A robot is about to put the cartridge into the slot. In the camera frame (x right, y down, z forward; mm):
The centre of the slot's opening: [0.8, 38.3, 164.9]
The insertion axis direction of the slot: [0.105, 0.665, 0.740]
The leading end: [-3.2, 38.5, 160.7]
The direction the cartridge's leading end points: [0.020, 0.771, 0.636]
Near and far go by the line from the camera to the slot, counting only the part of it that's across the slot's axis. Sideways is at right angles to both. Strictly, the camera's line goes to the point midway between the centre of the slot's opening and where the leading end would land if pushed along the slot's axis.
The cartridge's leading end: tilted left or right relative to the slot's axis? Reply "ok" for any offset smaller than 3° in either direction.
left
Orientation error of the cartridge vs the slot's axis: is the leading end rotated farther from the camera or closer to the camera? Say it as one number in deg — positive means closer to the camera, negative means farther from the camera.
7
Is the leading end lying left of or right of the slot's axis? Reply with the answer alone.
left
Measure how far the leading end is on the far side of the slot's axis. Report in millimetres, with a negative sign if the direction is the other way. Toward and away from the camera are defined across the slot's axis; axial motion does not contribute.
-2.1
